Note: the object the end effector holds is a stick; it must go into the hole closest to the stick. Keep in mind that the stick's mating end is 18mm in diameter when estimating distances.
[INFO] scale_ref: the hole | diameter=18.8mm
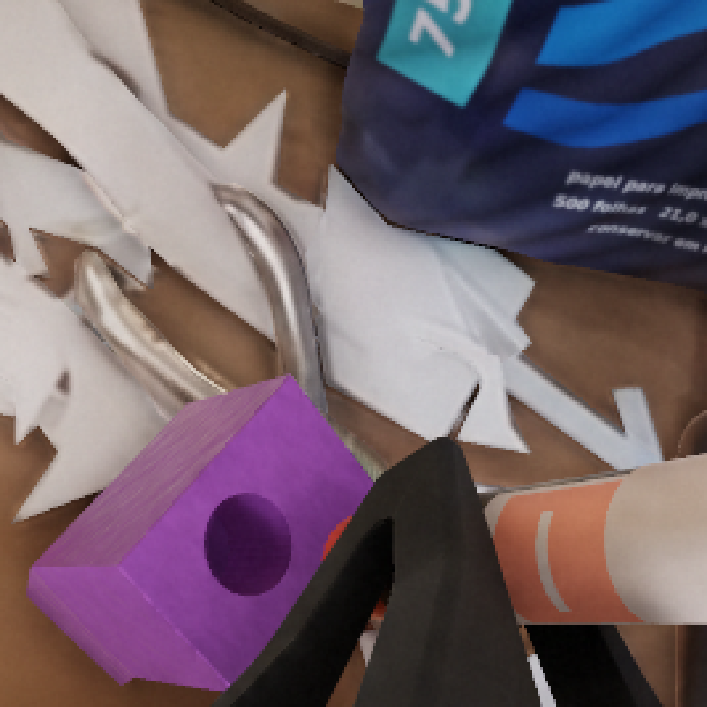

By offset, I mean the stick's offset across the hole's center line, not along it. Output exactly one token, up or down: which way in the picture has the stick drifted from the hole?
down
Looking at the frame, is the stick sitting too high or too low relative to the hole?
Too low
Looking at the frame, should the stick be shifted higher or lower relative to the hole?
Higher
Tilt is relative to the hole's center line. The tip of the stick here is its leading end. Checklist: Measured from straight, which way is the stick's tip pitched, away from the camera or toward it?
The tip is pitched 7° away from the camera.
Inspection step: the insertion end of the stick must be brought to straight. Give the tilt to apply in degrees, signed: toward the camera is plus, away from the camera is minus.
7°
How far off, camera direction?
2.3 mm too far from the camera.
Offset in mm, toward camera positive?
-2.3 mm
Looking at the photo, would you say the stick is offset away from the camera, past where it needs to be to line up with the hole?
Yes
